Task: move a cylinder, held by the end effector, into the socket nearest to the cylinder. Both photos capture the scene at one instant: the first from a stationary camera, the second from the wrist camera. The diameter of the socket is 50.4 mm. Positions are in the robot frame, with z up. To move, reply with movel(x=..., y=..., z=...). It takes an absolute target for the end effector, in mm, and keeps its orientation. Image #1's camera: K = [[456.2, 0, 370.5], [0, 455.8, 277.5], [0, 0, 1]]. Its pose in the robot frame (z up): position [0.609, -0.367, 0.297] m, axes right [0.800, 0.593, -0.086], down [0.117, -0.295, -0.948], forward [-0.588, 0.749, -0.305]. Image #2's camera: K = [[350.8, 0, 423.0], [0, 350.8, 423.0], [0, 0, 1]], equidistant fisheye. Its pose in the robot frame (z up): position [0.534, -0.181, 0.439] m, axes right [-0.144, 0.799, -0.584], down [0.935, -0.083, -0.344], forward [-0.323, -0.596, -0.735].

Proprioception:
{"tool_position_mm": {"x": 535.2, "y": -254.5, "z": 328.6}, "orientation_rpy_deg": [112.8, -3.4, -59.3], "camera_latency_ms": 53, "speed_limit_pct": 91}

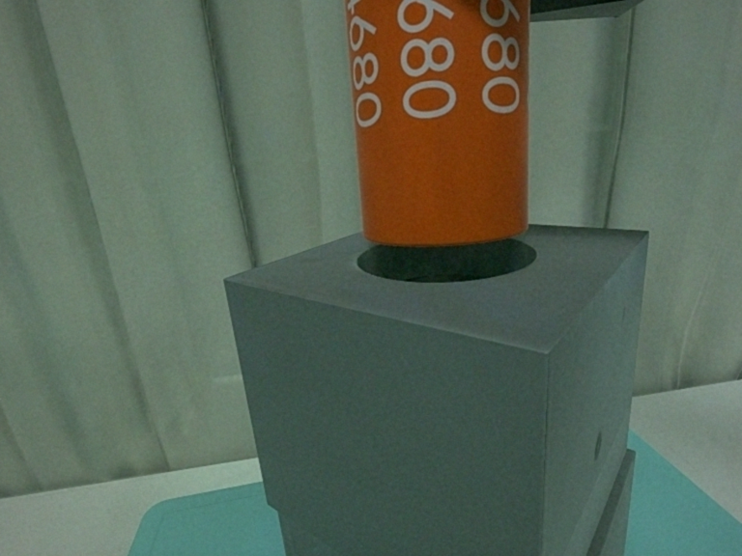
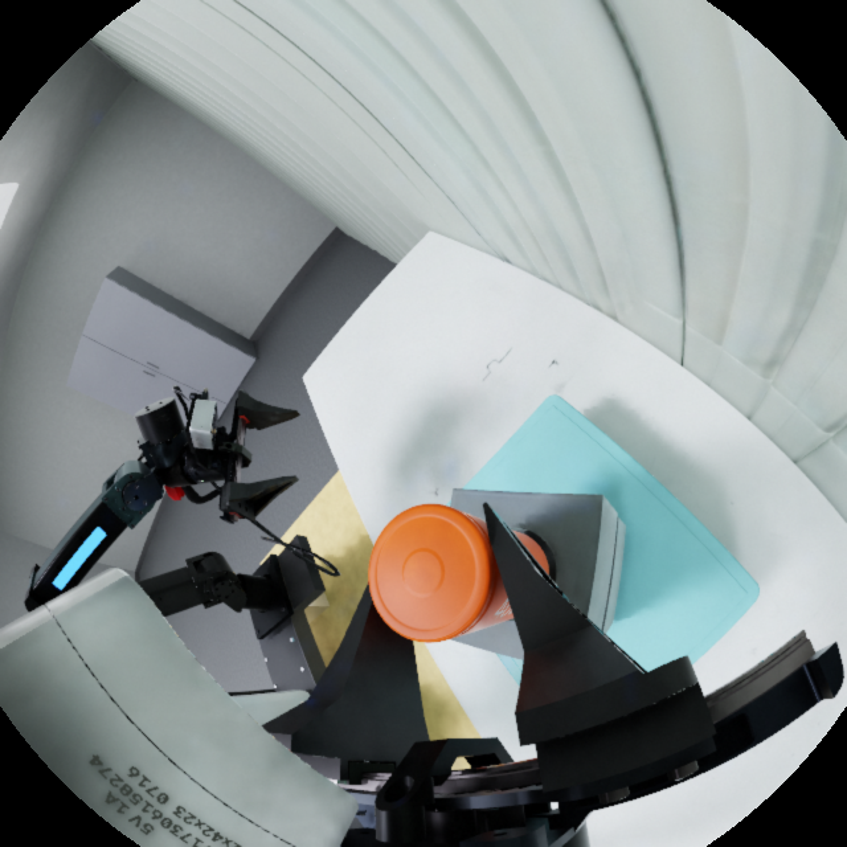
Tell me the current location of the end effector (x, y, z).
{"x": 535.2, "y": -254.5, "z": 328.6}
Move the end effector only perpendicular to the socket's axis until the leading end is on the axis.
movel(x=535.2, y=-254.7, z=328.6)
